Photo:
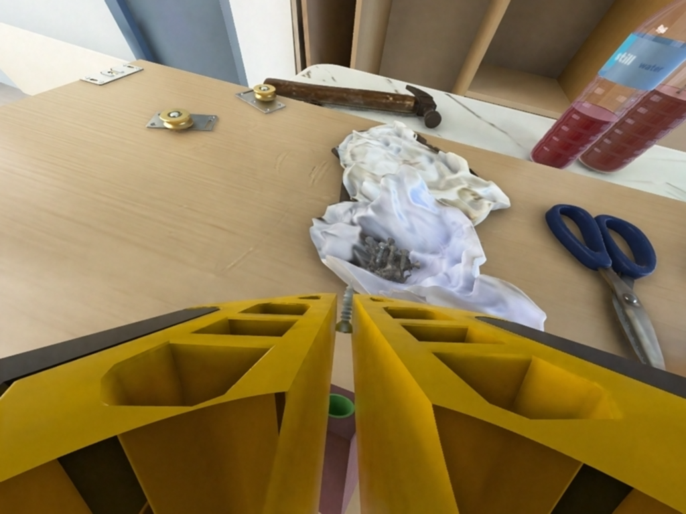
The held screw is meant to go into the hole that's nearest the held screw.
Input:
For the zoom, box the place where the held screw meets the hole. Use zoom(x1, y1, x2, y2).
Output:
zoom(180, 210, 450, 480)
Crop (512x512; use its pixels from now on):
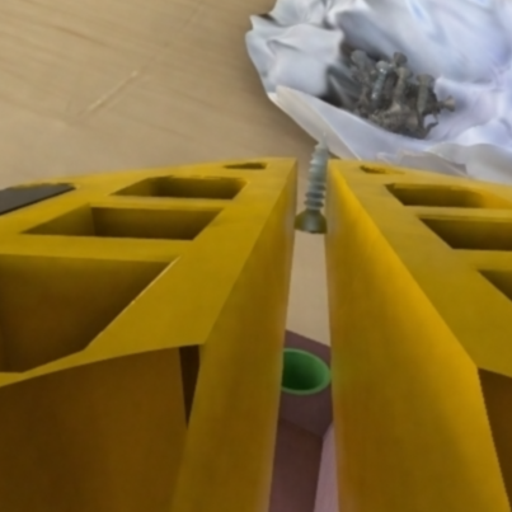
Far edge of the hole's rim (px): (296, 352)
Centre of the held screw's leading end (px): (309, 230)
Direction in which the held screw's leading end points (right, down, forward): [-0.15, 0.99, -0.08]
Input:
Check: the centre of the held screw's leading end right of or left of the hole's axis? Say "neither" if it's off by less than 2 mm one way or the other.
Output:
neither
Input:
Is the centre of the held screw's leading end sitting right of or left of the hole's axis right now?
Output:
Left
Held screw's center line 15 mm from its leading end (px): (323, 141)
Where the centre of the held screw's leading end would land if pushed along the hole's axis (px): (287, 386)
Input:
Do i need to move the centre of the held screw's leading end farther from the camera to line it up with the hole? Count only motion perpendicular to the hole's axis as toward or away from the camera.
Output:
Yes
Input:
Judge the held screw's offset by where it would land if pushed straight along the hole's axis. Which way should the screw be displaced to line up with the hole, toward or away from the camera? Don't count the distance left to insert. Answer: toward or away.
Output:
away
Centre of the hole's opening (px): (294, 369)
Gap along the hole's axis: 24.9 mm
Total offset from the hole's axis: 5.0 mm
